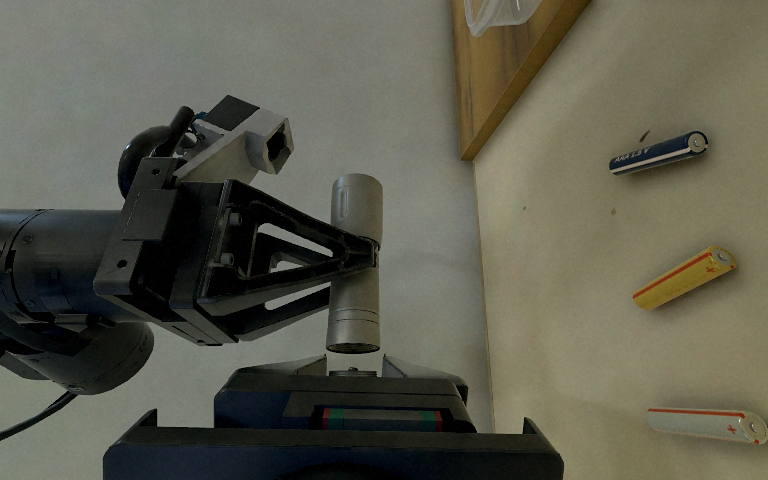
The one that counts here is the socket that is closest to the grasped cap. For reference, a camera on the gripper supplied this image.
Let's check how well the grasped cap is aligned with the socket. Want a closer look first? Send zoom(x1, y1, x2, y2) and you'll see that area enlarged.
zoom(300, 320, 400, 420)
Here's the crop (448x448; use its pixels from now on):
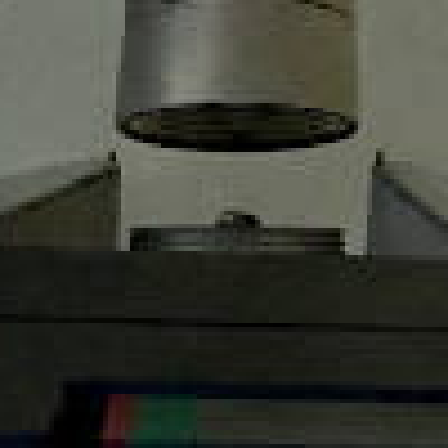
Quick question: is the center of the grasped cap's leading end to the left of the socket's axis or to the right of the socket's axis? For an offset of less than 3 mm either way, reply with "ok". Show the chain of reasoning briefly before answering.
Leading end at (239, 209), socket at (238, 129)
Gap along the axis ≈ 7.2 mm
Pushed straight in, it lands at (240, 142)
Its miss has a component of 2.2 px right
Scale that way ≈ 9.12 px/mm
Offset = 2.2 / 9.12 = 0.2 mm
Answer: ok
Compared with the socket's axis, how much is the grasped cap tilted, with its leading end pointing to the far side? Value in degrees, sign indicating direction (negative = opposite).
-7
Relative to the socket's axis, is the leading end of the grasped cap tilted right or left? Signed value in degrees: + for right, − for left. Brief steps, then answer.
Leading end at (239, 209)
10 mm back along its center line: (235, 309)
If it were straight, that would be at (236, 308)
The difference has a component of 0.8 px left
At about 9.39 px/mm, that's 0.8 / 9.39 = 0.1 mm
Its tail end leans asin(0.1 / 10) = 1° that way, so its leading end points right
Answer: 1
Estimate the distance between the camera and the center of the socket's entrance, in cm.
17.5 cm
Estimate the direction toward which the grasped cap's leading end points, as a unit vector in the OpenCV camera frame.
[0.00, -0.93, 0.38]
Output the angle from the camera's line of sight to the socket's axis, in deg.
79
